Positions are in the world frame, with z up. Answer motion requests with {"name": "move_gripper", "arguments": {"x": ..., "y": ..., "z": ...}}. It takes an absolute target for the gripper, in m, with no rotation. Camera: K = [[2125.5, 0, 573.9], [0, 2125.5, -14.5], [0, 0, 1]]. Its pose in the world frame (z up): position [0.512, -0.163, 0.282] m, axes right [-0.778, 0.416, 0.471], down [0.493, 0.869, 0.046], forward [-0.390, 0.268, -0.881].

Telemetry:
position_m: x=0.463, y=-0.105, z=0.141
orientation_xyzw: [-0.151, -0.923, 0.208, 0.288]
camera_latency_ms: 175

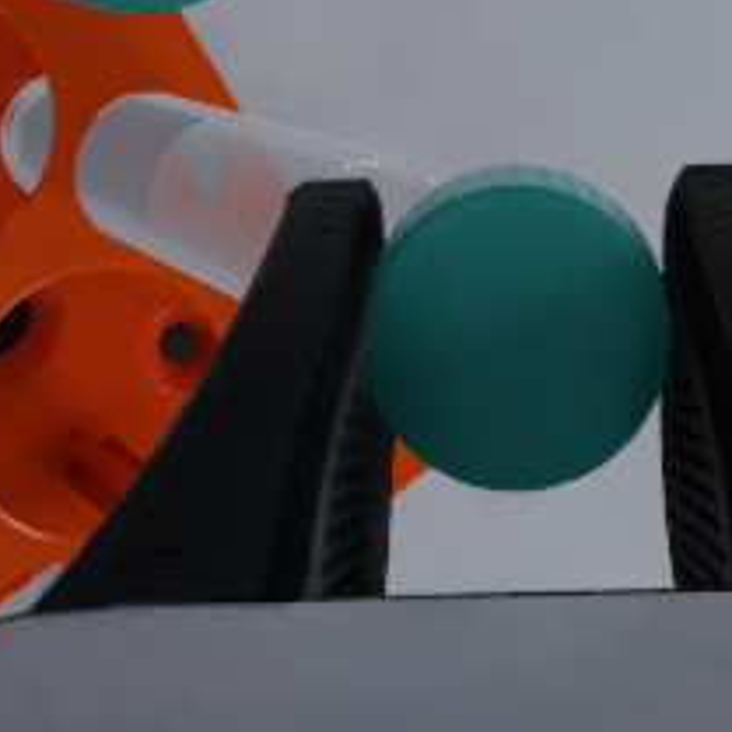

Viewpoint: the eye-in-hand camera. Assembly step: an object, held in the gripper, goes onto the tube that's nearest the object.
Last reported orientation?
[-0.151, -0.923, 0.208, 0.288]

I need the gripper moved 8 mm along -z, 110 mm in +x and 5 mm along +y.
{"name": "move_gripper", "arguments": {"x": 0.573, "y": -0.100, "z": 0.133}}

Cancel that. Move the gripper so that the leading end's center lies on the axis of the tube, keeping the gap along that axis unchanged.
{"name": "move_gripper", "arguments": {"x": 0.463, "y": -0.105, "z": 0.141}}
